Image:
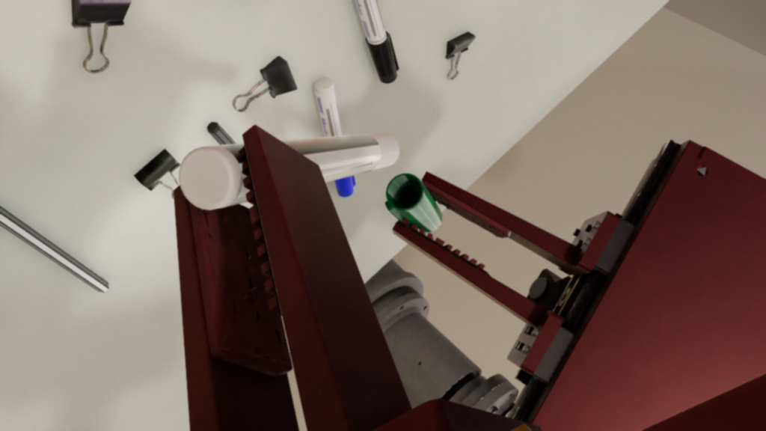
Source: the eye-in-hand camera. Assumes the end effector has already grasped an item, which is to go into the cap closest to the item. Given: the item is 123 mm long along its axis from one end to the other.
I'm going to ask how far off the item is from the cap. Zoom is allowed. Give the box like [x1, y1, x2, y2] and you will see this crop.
[260, 50, 490, 280]
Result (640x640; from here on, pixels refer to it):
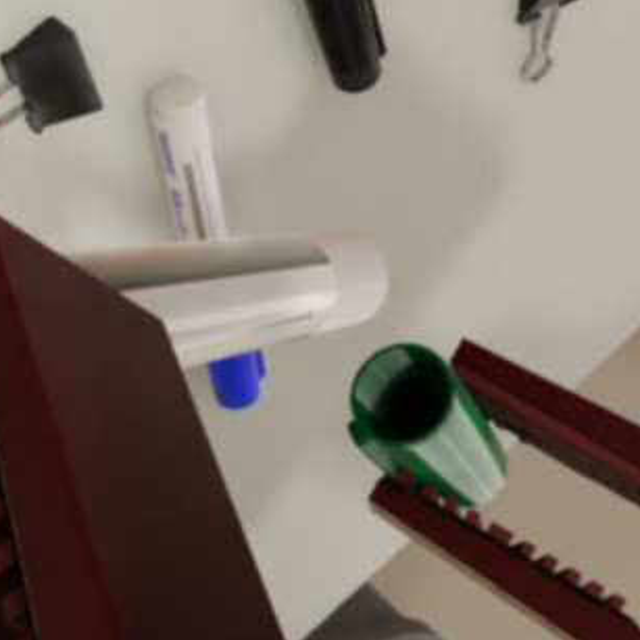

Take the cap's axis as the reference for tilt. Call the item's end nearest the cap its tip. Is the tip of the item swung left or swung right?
It's swung right.

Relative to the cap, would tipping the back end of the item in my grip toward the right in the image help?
Yes

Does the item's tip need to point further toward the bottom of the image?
Yes

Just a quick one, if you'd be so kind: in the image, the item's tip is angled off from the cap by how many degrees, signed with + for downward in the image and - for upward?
-23°

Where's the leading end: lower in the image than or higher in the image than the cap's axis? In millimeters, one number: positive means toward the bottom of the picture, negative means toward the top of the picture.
-11.6

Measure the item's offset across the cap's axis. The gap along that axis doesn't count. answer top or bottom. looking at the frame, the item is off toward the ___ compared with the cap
top

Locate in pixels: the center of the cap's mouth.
(401, 394)

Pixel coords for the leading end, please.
(344, 278)

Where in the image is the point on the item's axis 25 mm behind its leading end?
(283, 287)

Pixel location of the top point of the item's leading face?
(338, 229)

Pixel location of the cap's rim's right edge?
(449, 389)

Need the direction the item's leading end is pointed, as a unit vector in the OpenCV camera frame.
[0.31, -0.15, 0.94]

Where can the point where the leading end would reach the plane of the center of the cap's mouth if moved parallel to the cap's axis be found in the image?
(380, 321)

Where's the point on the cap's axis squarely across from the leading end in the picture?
(366, 354)

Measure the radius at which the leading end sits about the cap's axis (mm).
12.1
